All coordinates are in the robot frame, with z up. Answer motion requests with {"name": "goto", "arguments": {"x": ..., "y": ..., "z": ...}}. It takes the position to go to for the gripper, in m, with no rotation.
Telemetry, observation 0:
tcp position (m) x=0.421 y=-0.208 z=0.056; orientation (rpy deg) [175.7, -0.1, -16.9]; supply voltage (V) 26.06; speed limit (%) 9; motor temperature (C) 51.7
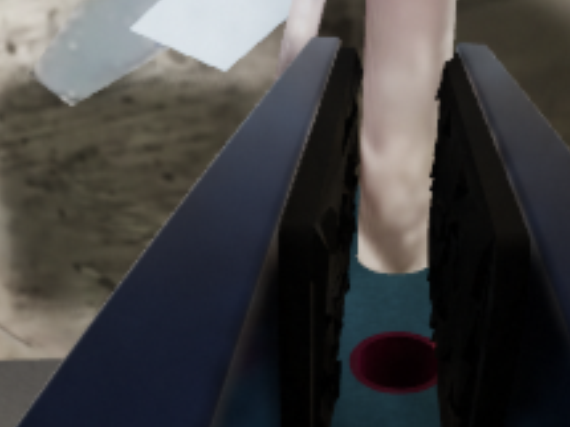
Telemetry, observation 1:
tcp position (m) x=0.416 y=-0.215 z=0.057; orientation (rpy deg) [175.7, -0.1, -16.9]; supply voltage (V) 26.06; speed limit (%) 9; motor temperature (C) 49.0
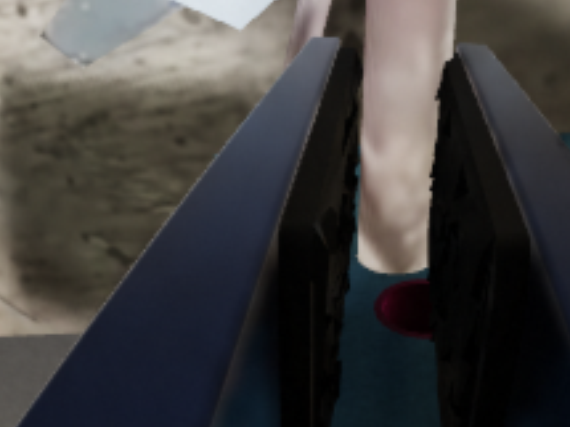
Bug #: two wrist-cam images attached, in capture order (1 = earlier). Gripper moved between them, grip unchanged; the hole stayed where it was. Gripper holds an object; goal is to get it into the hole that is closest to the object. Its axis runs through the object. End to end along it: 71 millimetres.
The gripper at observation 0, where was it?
x=0.421 y=-0.208 z=0.056

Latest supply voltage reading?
26.06 V
